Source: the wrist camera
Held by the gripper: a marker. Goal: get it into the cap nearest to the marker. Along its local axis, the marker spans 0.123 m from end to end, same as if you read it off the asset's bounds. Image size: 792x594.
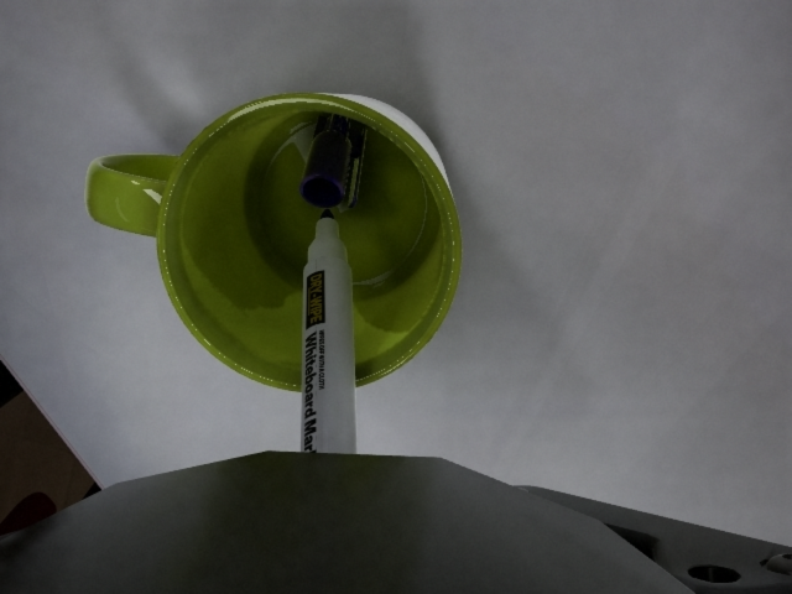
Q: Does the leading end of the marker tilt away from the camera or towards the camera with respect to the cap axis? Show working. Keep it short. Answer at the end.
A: If it were straight, the marker would be seen about 46° from end-on
It's seen about 43° from end-on
Its back end leans 46 - 43 = 3° towards the camera, so its leading end points away from the camera
Final answer: Away
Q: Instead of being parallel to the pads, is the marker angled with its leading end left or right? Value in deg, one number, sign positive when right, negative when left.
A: 0
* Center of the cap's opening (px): [321, 192]
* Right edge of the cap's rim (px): [340, 197]
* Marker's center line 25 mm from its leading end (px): [327, 264]
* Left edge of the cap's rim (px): [302, 187]
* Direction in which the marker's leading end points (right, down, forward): [-0.07, -0.77, 0.64]
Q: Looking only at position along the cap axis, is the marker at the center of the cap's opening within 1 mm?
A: No
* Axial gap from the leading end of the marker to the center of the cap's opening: 7.9 mm
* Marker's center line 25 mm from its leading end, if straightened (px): [314, 265]
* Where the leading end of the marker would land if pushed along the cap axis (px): [330, 193]
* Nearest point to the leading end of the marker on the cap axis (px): [317, 208]
